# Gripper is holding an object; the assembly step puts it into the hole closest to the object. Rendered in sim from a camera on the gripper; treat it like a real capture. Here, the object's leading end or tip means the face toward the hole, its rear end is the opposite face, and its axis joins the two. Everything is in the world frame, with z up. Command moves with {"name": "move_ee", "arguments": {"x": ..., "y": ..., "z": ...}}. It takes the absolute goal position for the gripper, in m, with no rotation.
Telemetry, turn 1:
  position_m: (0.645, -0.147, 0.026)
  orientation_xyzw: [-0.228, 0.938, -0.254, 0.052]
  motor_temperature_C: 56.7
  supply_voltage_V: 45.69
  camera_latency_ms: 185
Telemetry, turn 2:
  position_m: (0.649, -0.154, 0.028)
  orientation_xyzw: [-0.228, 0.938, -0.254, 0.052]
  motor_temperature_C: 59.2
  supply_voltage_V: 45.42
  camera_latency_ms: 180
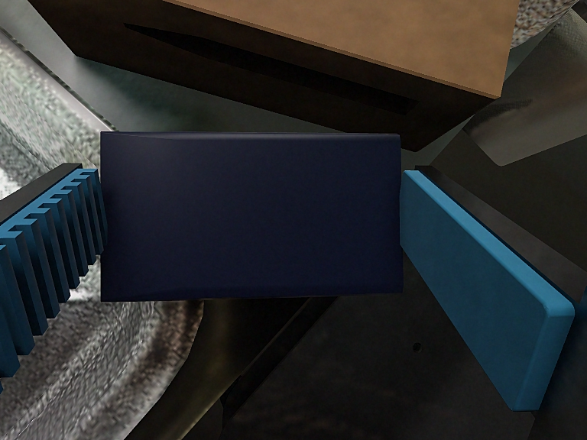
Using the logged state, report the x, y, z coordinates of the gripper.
(0.649, -0.154, 0.028)

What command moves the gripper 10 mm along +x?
{"name": "move_ee", "arguments": {"x": 0.659, "y": -0.154, "z": 0.028}}
